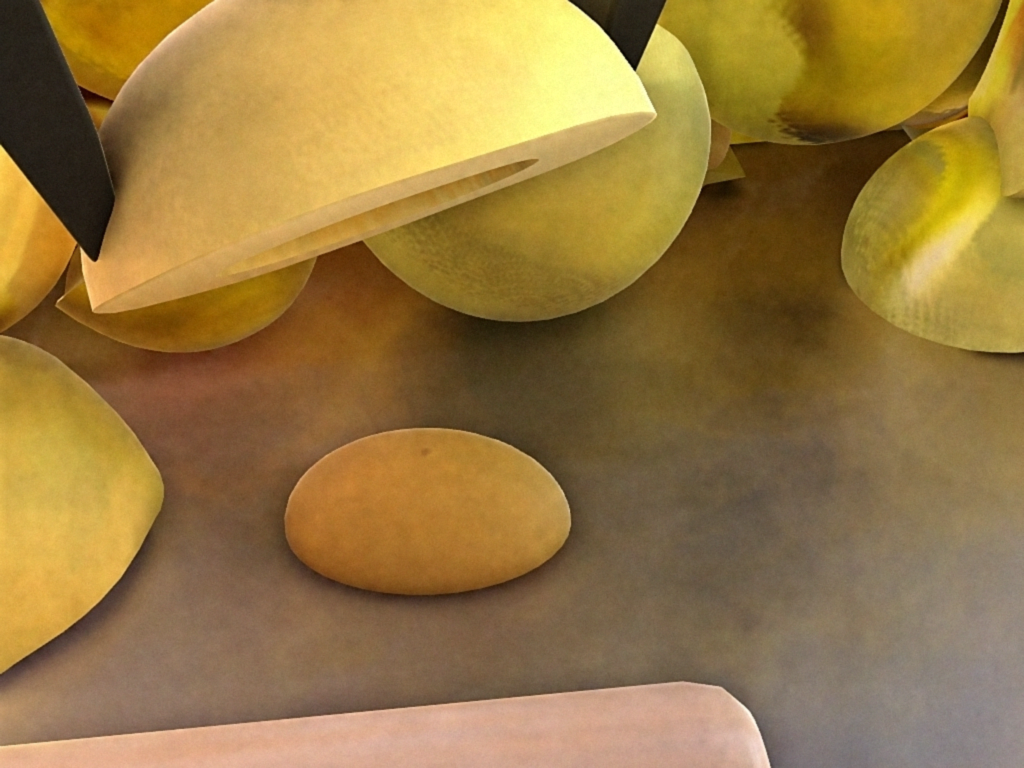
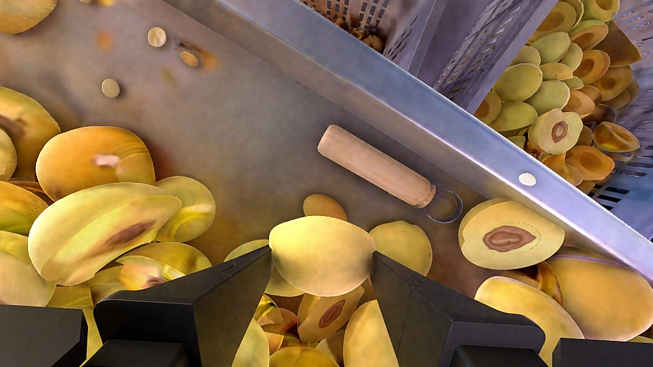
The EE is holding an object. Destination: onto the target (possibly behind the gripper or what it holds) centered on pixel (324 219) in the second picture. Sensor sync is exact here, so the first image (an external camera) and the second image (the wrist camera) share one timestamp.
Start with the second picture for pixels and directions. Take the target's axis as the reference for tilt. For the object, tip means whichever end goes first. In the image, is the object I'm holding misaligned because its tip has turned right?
Yes

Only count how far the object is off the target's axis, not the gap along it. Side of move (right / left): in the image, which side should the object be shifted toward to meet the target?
Right

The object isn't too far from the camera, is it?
Yes, it is.

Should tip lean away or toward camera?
away
